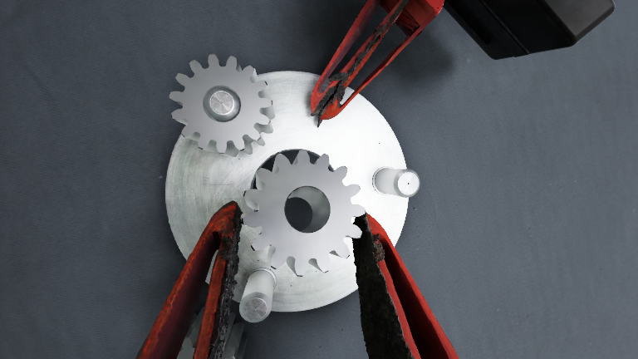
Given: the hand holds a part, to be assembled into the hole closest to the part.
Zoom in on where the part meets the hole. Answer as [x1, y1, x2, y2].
[200, 130, 390, 320]
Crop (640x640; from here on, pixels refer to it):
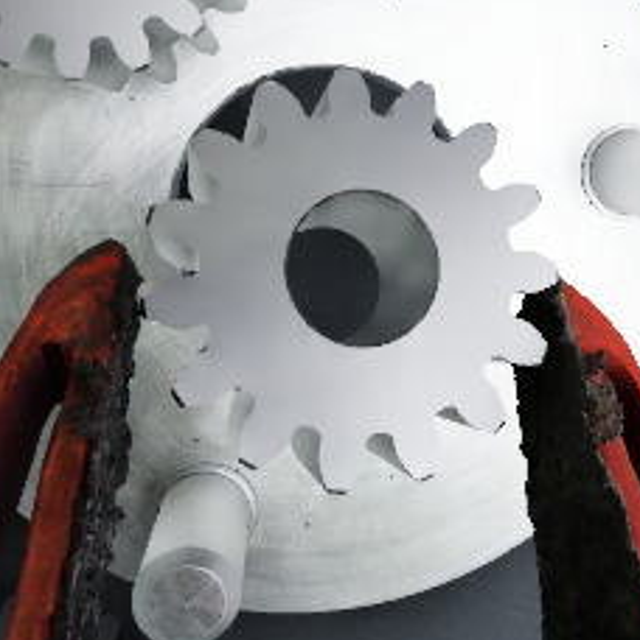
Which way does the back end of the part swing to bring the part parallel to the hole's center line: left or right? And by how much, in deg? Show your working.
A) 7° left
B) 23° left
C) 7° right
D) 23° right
Leading end at (323, 284)
20 mm back along its center line: (353, 271)
If it were straight, that would be at (332, 322)
The difference has a component of 22.2 px right
At about 9.57 px/mm, that's 22.2 / 9.57 = 2.3 mm
Its back end leans asin(2.3 / 20) = 7° that way, so its leading end points left
Final answer: A
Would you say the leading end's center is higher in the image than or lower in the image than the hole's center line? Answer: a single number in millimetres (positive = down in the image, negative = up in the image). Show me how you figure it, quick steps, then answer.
Leading end at (323, 284), hole at (325, 216)
Gap along the axis ≈ 29.4 mm
Pushed straight in, it lands at (315, 250)
Its miss has a component of 33.5 px down in the image
Scale that way ≈ 5.89 px/mm
Offset = 33.5 / 5.89 = 5.7 mm
Final answer: 5.7
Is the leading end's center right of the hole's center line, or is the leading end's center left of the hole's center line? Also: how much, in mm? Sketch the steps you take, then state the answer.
Leading end at (323, 284), hole at (325, 216)
Gap along the axis ≈ 29.4 mm
Pushed straight in, it lands at (315, 250)
Its miss has a component of 10.9 px left
Scale that way ≈ 5.98 px/mm
Offset = 10.9 / 5.98 = 1.8 mm
Final answer: Left, 1.8 mm
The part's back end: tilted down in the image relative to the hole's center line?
No
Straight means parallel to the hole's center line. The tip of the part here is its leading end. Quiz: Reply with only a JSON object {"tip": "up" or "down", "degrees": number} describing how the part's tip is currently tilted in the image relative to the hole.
{"tip": "down", "degrees": 15}
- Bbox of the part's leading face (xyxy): [153, 127, 474, 454]
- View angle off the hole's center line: 7°
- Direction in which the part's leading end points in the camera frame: [-0.26, 0.22, 0.94]
